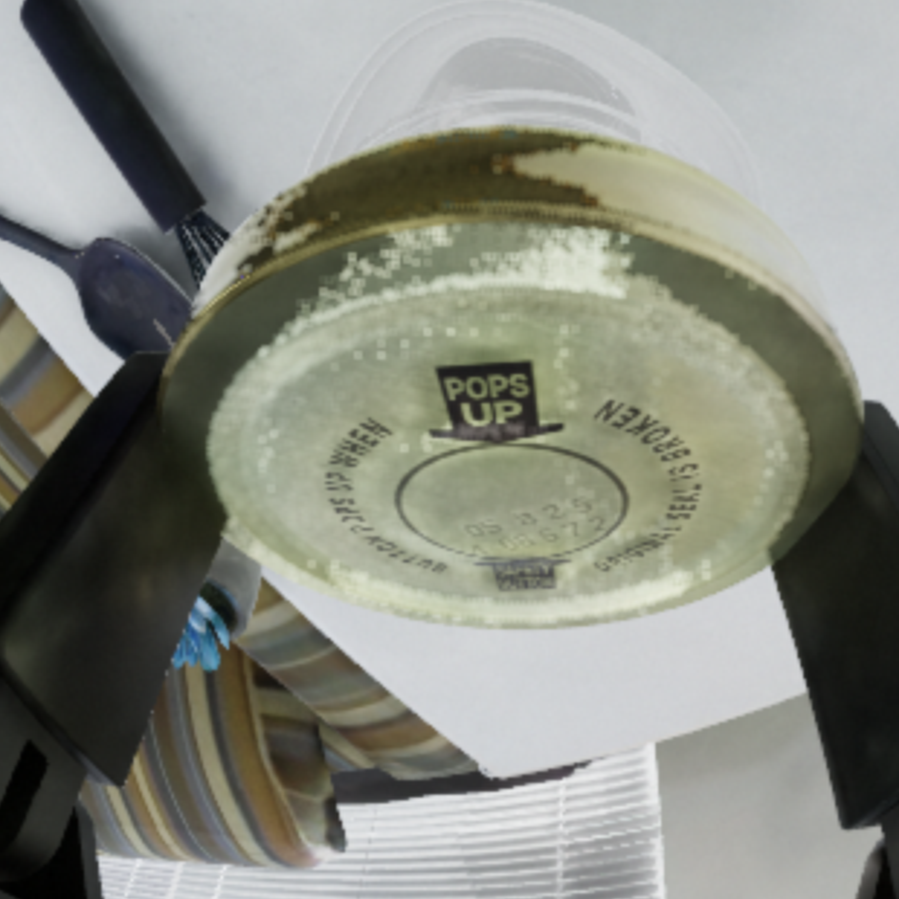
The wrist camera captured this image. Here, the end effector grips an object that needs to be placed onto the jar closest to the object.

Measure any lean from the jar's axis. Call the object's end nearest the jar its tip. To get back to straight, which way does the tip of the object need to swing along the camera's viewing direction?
Away from the camera

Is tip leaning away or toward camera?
toward

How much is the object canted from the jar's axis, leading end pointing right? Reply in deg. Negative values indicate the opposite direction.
-1

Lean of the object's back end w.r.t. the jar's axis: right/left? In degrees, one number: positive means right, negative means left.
1

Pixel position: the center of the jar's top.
(523, 361)

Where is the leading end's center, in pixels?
(510, 422)

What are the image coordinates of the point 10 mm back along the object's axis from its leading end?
(508, 508)

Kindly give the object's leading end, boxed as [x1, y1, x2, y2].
[190, 121, 831, 561]

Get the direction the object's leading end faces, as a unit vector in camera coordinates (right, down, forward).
[0.08, -0.80, 0.60]

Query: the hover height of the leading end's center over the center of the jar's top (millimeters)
13.1 mm

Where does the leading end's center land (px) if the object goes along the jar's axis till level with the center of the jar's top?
(512, 361)

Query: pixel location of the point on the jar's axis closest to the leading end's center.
(523, 422)
